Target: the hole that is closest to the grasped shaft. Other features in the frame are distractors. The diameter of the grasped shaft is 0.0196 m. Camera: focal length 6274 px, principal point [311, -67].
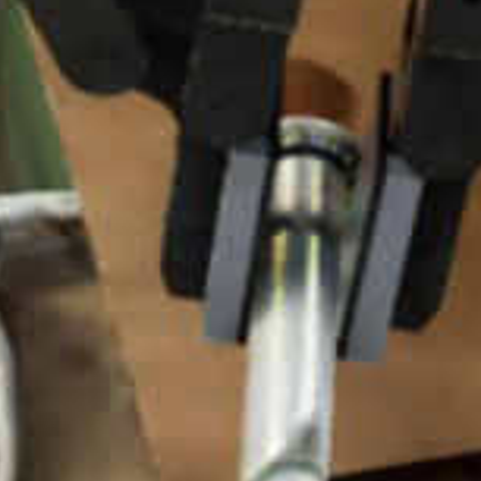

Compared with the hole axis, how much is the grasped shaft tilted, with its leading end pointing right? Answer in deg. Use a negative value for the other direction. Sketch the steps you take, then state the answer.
Leading end at [304, 163]
50 mm back along its center line: [287, 405]
If it were straight, that would be at [299, 365]
The difference has a component of 10.0 px left
At about 7.24 px/mm, that's 10.0 / 7.24 = 1.4 mm
Its tail end leans asin(1.4 / 50) = 2° that way, so its leading end points right
=> 2
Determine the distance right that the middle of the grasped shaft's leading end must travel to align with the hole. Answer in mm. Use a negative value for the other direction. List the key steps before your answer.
Leading end at [304, 163], hole at [283, 125]
Gap along the axis ≈ 10.0 mm
Pushed straight in, it lands at [305, 125]
Its miss has a component of 21.5 px right
Scale that way ≈ 6.85 px/mm
Offset = 21.5 / 6.85 = 3.1 mm
=> -3.1
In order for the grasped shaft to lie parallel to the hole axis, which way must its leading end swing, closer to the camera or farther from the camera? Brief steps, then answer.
If it were straight, the grasped shaft would be seen about 34° from end-on
It's seen about 42° from end-on
Its tail end leans 42 - 34 = 8° farther from the camera, so its leading end points closer to the camera
=> farther
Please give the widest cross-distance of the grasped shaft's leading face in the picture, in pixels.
134
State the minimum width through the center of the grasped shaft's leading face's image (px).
100
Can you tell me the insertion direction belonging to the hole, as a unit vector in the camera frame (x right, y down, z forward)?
[0.01, -0.53, 0.85]
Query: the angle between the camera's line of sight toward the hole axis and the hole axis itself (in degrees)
33
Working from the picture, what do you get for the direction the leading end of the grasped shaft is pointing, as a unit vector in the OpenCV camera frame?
[0.04, -0.64, 0.77]
